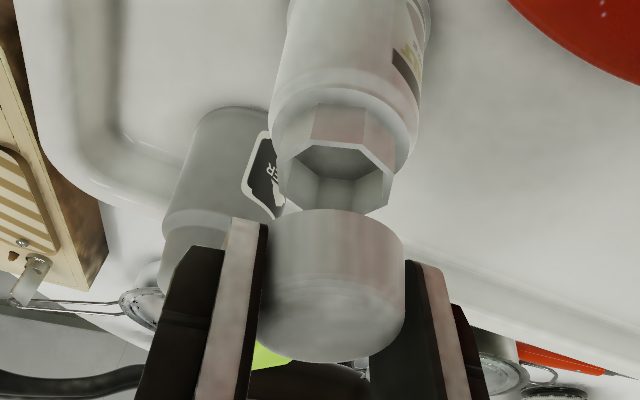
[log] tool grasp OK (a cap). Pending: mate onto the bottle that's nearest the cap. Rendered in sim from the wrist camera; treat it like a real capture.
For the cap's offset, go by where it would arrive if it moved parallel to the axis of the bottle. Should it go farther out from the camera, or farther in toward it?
Farther in toward the camera, 6.2 mm.
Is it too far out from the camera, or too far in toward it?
Too far out from the camera, 6.2 mm.
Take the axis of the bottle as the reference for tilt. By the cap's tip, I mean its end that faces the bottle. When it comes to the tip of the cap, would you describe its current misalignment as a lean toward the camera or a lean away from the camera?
Away
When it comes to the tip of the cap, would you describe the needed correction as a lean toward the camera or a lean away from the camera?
Toward
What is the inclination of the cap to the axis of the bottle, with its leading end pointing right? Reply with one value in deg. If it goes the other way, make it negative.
-6.7
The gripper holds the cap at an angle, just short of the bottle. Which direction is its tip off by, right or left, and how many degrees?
Left, 6.7 degrees
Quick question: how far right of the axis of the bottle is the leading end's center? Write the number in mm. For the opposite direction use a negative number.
0.6
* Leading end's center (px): x=324, y=262
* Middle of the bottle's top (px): x=333, y=183
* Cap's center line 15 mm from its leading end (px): x=324, y=332
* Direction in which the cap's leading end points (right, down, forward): [0.01, -0.73, 0.69]
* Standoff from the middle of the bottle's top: 15.8 mm
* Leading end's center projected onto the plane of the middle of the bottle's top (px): x=333, y=201
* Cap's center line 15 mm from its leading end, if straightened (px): x=314, y=334
